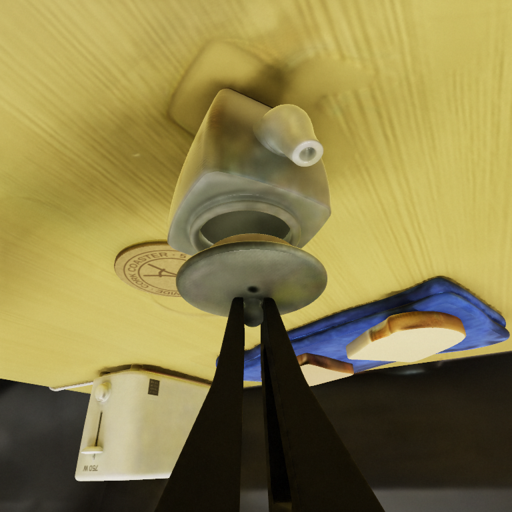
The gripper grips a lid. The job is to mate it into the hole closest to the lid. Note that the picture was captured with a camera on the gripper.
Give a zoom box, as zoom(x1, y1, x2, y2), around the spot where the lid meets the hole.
zoom(110, 100, 350, 340)
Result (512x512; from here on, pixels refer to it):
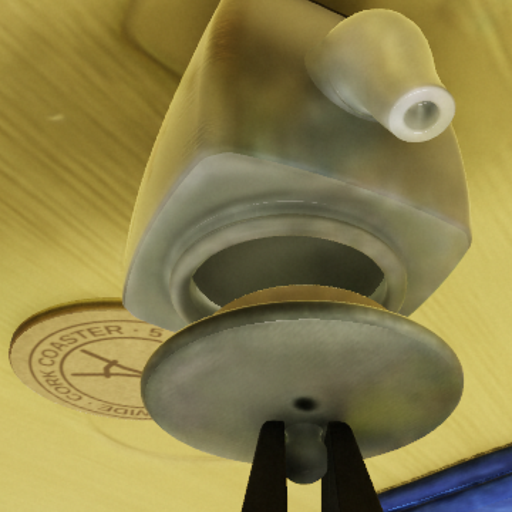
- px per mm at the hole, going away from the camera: 2.7
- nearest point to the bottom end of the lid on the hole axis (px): [290, 366]
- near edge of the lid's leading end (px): [301, 282]
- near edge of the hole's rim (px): [287, 237]

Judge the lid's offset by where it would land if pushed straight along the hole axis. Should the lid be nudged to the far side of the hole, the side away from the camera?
Yes

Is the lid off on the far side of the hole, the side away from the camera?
No
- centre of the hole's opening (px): [289, 301]
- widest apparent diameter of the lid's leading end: 202 px
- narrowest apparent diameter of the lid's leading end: 107 px

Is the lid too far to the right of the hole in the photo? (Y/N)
Y

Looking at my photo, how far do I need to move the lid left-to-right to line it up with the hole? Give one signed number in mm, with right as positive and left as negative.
-2 mm
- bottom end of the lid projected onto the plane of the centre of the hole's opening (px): [300, 274]
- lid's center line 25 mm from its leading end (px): [304, 472]

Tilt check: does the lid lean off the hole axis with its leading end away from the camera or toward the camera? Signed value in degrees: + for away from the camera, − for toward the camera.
1
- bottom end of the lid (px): [301, 342]
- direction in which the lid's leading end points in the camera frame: [-0.03, -0.84, 0.54]
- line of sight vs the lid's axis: 58 degrees
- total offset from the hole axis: 9 mm
